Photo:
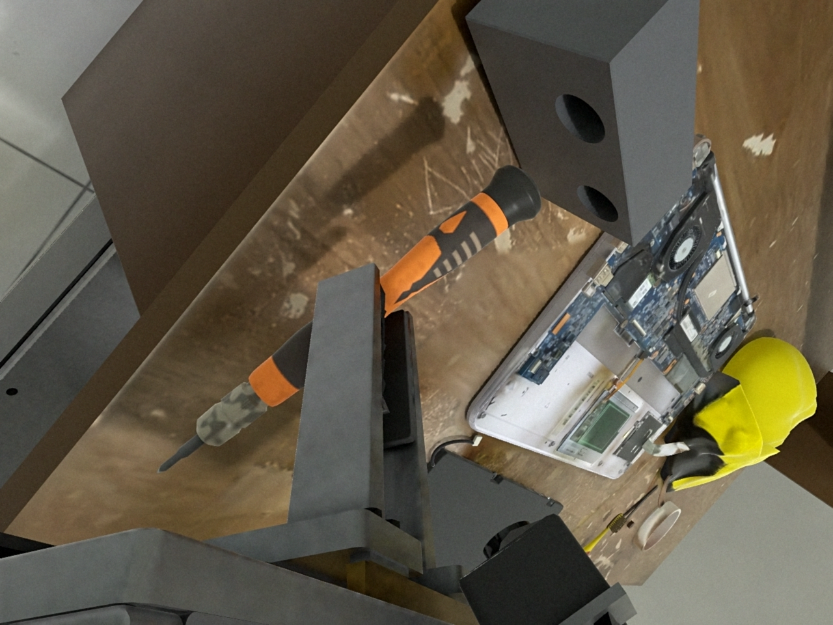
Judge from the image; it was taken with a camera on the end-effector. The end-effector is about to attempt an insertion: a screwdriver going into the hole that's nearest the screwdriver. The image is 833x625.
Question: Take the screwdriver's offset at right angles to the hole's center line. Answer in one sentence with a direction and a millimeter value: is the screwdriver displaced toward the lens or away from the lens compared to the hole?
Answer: It is displaced 6.0 mm toward the lens.
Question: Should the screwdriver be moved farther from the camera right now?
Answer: Yes
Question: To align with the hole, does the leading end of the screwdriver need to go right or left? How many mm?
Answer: left, 2.5 mm
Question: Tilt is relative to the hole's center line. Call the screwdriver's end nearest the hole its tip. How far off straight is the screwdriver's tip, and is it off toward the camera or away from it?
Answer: 2°, away from the camera
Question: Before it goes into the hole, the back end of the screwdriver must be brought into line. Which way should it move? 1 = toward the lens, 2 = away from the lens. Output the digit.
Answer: 2
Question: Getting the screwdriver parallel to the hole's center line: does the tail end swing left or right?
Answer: right
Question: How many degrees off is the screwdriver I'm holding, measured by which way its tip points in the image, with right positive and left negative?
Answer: 9°
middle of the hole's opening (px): (579, 119)
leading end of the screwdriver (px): (530, 181)
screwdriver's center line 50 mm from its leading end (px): (414, 272)
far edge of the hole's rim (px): (569, 130)
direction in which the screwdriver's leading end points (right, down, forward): [0.79, -0.62, 0.06]
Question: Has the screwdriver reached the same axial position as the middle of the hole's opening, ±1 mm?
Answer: no
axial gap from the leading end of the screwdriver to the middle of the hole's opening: 30.2 mm
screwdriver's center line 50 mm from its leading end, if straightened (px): (429, 289)
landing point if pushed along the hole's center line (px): (591, 117)
